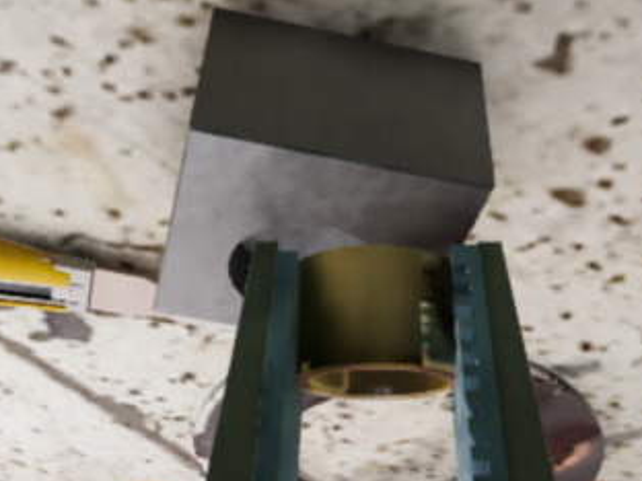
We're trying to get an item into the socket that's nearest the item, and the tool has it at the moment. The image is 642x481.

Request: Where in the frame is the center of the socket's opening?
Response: (306, 274)

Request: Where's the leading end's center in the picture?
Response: (376, 272)

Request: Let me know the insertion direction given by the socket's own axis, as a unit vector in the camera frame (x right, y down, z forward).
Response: [0.08, -0.67, 0.73]

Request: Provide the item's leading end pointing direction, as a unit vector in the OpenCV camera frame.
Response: [0.03, -0.88, 0.47]

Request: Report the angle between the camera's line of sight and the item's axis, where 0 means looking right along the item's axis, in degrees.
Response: 72

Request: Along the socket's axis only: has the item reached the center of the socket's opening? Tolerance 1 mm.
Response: no

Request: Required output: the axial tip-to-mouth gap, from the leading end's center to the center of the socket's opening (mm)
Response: 9.4

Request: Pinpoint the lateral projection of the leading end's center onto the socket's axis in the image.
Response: (303, 319)

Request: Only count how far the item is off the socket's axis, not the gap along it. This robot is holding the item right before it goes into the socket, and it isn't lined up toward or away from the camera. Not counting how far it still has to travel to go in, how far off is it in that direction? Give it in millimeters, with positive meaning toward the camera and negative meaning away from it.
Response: +13.5 mm

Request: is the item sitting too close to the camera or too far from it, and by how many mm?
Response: too close to the camera, 13.5 mm

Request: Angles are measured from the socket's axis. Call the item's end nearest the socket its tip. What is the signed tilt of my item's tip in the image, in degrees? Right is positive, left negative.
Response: -2°

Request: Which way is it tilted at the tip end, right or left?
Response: left

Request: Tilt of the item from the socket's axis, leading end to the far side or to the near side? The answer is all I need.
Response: near side

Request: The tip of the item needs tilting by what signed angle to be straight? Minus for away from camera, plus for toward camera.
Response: -20°
